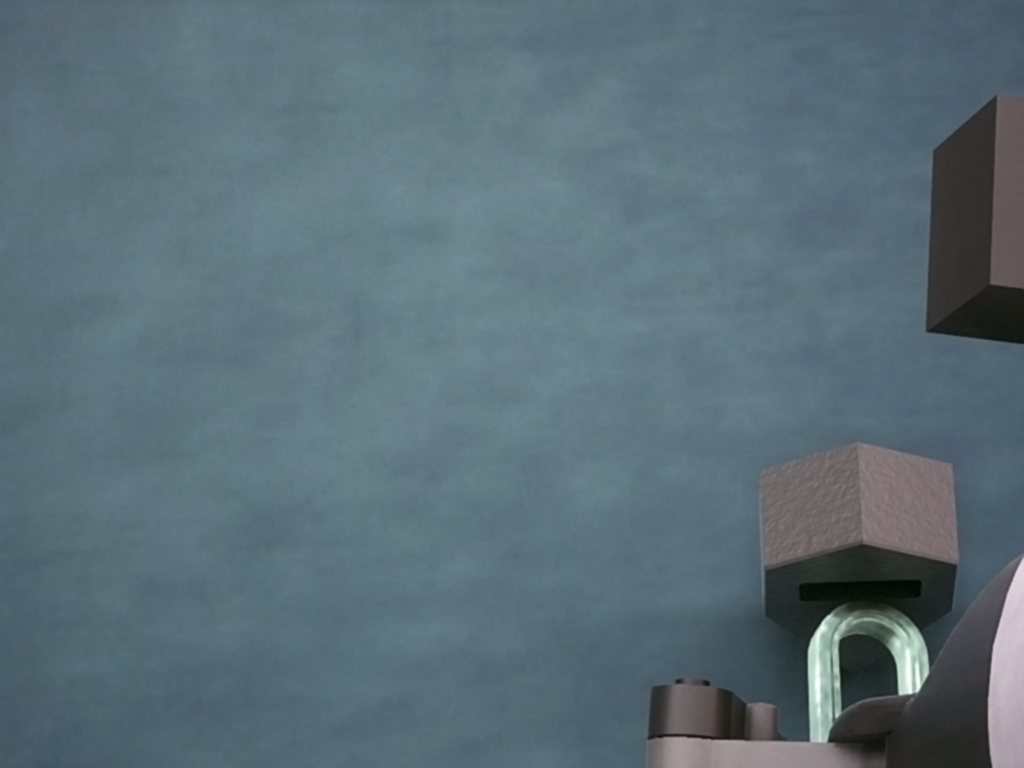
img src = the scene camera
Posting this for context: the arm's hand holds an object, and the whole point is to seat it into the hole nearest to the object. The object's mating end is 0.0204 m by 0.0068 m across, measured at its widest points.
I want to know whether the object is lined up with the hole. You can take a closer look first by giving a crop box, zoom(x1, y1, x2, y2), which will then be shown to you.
zoom(740, 508, 1000, 768)
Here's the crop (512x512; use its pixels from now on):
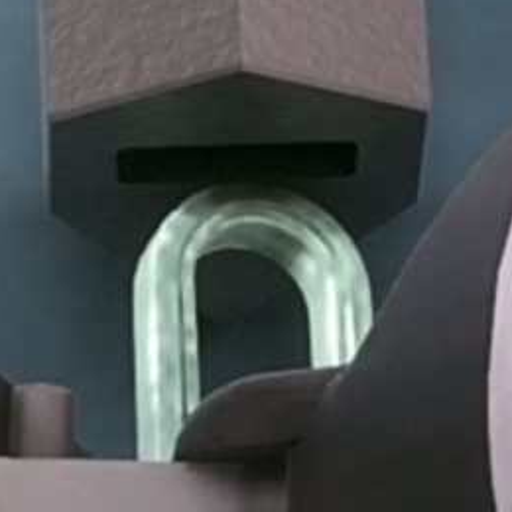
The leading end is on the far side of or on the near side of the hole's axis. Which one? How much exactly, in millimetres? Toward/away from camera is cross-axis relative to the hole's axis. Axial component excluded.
6 mm to the far side
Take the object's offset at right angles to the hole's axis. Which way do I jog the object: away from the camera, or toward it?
toward
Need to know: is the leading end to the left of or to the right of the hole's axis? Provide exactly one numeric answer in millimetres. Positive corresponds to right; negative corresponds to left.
+1
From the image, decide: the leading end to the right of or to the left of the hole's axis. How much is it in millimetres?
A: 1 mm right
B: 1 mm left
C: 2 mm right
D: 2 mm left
A
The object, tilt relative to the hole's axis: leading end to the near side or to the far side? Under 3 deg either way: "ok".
ok
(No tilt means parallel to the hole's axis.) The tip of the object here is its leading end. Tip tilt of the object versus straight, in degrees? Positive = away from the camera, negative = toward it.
+2°
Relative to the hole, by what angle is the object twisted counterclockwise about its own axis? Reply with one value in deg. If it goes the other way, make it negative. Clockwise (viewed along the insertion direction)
-16
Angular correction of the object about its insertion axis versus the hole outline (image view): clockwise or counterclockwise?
counterclockwise
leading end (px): [246, 195]
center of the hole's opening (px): [236, 162]
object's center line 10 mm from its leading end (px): [251, 297]
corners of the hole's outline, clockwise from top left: [116, 148], [358, 140], [355, 177], [115, 184]
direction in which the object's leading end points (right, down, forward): [0.00, -0.86, 0.50]
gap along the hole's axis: 0 mm
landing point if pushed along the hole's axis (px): [246, 191]
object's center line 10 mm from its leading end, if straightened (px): [252, 299]
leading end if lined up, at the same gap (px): [236, 165]
